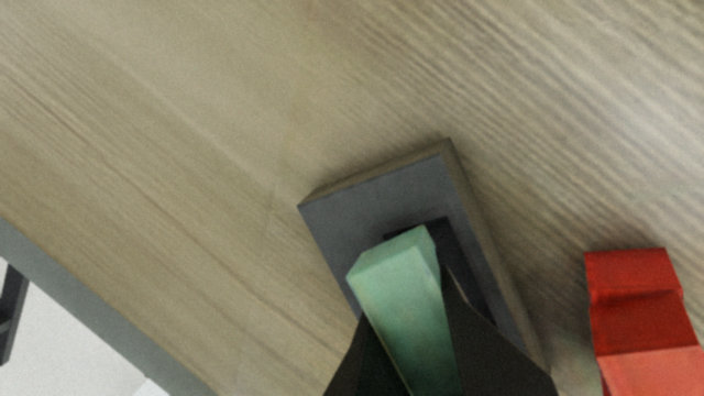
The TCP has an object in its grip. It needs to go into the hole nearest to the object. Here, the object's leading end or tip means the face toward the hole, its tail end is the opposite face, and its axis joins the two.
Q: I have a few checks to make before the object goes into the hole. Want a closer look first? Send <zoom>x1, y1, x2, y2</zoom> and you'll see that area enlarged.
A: <zoom>320, 130, 560, 370</zoom>
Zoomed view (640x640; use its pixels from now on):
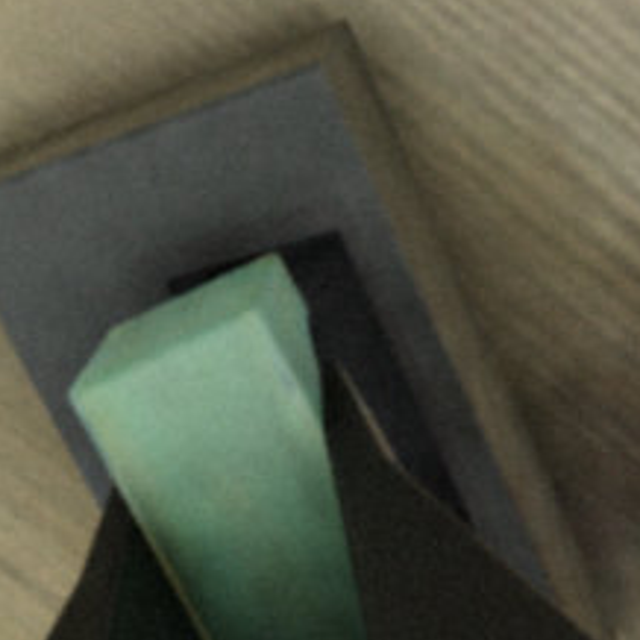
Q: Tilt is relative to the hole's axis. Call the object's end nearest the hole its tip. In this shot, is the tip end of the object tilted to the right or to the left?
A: It's tilted to the left.
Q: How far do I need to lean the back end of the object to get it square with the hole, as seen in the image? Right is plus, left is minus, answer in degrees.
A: -3°
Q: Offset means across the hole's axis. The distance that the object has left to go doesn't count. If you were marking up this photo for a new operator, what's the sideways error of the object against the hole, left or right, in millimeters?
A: Left, 3.9 mm
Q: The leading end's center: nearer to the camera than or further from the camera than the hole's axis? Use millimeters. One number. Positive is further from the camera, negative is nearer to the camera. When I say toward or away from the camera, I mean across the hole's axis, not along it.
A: +1.1
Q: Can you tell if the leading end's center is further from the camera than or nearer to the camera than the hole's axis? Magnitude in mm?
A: Further, 1.1 mm
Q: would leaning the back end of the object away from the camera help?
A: yes
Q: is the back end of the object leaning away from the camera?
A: no
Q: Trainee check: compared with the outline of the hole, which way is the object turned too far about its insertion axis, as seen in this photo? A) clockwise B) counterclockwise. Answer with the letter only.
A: B
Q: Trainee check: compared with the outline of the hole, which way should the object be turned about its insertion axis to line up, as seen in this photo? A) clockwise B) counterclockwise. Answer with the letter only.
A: A
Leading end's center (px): (284, 458)
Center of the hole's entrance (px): (325, 417)
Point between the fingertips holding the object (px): (251, 428)
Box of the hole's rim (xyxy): [164, 228, 486, 582]
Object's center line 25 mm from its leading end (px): (264, 532)
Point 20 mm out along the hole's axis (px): (300, 490)
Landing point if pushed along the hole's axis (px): (300, 413)
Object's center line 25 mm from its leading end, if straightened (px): (244, 561)
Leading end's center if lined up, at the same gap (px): (309, 462)
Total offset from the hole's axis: 4.0 mm
